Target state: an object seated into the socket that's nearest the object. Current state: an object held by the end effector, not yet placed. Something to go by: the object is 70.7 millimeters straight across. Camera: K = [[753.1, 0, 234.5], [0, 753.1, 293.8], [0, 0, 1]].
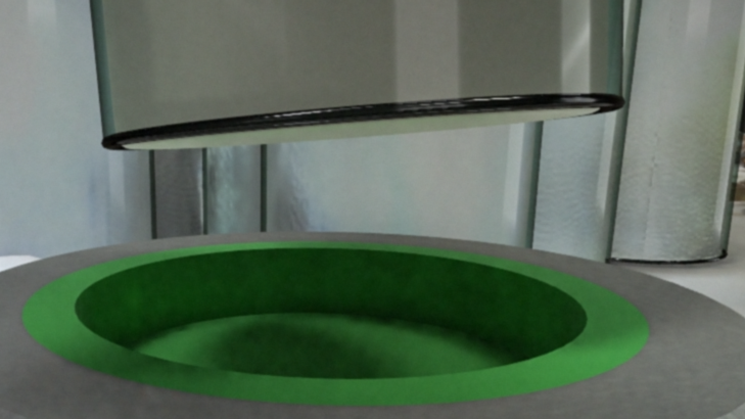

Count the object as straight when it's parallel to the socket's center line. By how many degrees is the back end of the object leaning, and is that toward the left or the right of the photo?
4.2°, toward the left.
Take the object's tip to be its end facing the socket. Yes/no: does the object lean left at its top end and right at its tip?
yes
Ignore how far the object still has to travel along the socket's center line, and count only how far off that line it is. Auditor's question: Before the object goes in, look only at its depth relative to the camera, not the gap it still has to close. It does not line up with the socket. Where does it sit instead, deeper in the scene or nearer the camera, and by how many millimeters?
Deeper in the scene, 3.3 mm
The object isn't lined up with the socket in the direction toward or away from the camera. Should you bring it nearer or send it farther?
Nearer
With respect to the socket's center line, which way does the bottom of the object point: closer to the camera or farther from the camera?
closer
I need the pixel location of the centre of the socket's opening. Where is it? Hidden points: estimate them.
(321, 293)
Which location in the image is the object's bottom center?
(349, 133)
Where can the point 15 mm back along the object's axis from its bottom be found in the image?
(344, 25)
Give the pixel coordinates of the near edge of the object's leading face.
(353, 122)
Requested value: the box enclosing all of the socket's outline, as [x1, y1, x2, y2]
[74, 247, 584, 379]
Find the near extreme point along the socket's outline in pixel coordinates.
(314, 378)
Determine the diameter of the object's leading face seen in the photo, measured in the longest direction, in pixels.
524 px
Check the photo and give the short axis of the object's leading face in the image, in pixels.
16 px
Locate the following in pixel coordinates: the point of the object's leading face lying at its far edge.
(347, 138)
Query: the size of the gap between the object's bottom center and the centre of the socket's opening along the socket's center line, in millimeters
23.1 mm
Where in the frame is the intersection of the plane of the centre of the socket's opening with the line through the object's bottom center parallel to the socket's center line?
(344, 288)
